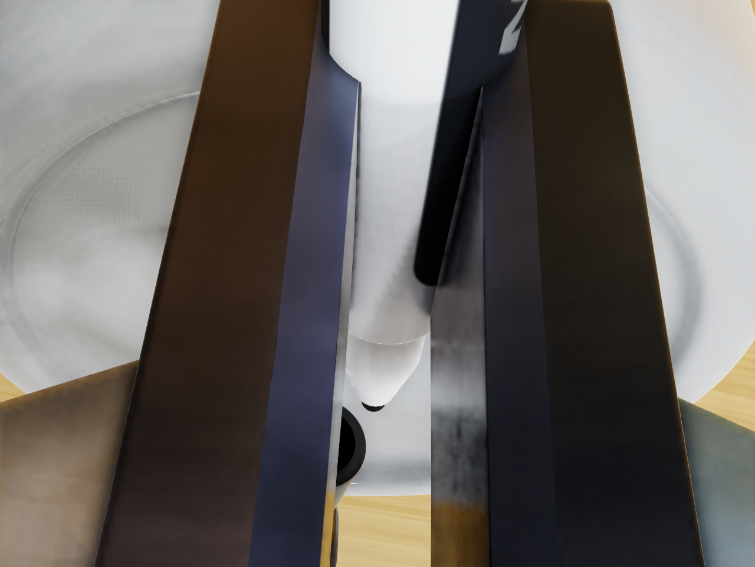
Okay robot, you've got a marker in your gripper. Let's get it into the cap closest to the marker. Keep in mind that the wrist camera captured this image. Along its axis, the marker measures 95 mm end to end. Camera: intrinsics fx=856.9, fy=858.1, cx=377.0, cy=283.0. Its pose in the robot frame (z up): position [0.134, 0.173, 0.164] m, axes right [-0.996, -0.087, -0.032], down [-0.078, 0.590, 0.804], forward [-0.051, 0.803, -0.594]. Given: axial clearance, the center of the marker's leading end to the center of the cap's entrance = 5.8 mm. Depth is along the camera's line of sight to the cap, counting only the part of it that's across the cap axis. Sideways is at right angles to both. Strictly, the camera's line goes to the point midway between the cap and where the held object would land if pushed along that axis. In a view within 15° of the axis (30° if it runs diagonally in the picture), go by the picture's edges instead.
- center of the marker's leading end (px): x=372, y=407
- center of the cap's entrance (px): x=319, y=440
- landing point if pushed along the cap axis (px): x=357, y=433
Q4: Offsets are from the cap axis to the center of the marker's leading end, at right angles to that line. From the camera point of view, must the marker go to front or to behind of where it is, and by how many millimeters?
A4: To front, 2.7 mm
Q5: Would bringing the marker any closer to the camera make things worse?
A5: No
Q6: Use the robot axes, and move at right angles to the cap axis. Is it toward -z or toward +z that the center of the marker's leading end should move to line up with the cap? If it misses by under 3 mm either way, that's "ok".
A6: ok
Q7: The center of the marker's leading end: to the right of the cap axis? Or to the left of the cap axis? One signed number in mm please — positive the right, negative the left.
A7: +3.0
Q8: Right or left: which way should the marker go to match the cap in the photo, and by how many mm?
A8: Left, 3.0 mm
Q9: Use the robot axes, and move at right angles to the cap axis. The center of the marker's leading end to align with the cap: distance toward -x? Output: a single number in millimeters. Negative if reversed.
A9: -3.8
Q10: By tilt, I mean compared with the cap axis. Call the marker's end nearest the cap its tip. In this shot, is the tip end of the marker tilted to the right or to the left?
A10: It's tilted to the right.
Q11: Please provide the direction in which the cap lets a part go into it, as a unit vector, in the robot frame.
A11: [0.19, 0.98, 0.01]
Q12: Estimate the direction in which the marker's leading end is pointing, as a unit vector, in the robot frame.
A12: [-0.03, 1.00, -0.06]
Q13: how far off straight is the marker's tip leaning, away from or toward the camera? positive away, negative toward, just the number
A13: +9°
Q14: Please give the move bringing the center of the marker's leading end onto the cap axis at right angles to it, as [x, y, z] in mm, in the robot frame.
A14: [3.8, -0.7, 1.3]
